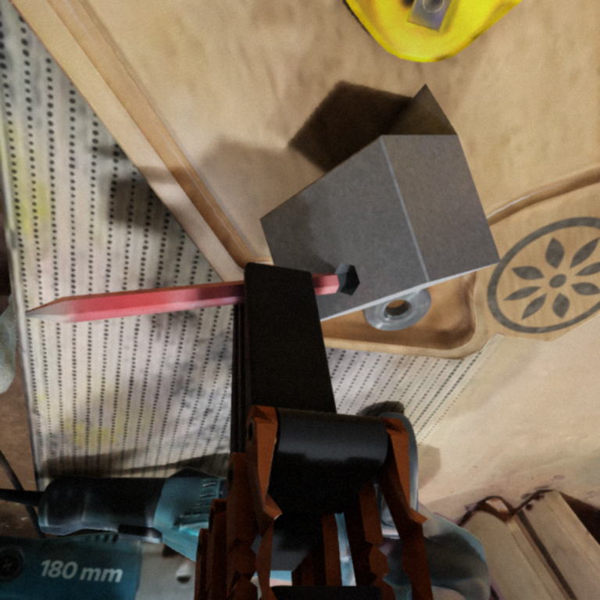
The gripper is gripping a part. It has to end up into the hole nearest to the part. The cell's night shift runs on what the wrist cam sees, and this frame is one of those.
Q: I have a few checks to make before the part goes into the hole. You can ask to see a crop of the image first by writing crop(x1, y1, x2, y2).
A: crop(300, 220, 400, 320)
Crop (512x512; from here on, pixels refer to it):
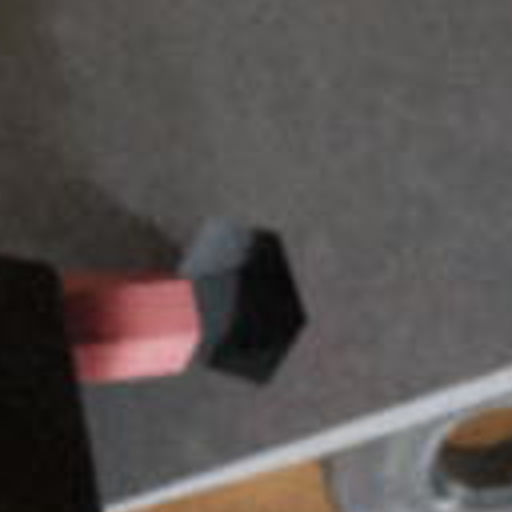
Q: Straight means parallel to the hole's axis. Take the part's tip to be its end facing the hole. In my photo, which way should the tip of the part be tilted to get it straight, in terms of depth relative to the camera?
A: Away from the camera
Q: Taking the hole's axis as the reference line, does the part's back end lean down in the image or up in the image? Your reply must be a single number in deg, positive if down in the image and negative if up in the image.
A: -6
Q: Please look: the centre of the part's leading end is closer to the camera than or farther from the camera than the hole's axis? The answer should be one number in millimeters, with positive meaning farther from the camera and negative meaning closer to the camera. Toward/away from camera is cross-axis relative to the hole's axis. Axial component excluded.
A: +4.6
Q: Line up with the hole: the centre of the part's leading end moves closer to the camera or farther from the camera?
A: Closer
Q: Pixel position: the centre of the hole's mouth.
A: (238, 300)
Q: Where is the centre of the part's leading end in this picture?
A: (171, 318)
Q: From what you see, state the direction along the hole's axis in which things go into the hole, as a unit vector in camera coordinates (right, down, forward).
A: [0.76, -0.19, 0.62]
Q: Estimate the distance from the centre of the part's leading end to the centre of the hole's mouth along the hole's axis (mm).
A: 2.2 mm
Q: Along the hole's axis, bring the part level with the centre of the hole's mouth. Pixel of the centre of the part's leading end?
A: (194, 312)
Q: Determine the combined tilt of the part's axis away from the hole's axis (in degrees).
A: 12°
